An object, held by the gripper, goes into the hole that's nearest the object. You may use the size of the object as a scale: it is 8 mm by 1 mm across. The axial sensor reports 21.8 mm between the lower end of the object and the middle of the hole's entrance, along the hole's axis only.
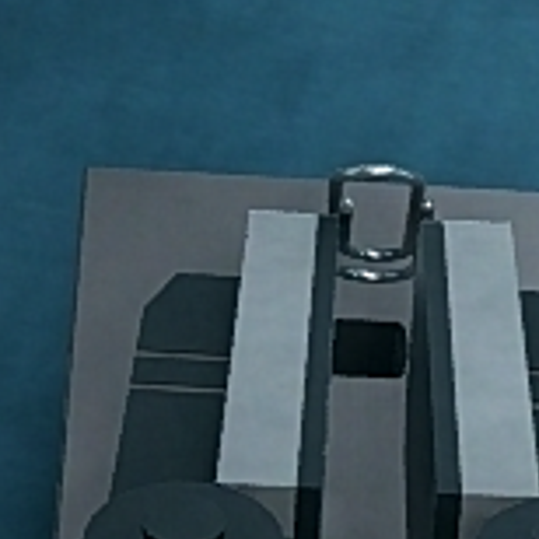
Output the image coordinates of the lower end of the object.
(371, 278)
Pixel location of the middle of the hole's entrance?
(336, 347)
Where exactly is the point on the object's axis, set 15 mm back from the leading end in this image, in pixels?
(377, 225)
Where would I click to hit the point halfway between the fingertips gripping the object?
(372, 372)
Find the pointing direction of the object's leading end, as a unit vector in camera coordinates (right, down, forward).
[-0.08, 0.25, 0.96]
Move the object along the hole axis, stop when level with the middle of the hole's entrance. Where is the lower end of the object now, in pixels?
(352, 401)
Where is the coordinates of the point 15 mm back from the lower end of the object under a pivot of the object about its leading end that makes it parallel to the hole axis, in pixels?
(387, 180)
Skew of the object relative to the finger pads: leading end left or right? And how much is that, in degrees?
0 deg
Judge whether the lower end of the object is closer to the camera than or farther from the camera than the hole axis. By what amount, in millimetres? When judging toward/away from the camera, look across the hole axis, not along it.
5.2 mm closer
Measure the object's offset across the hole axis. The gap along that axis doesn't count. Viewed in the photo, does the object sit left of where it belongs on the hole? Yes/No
No
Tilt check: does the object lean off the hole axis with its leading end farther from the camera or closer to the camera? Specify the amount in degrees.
15 deg farther
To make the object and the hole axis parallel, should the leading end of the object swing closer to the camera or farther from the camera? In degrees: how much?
15 deg closer
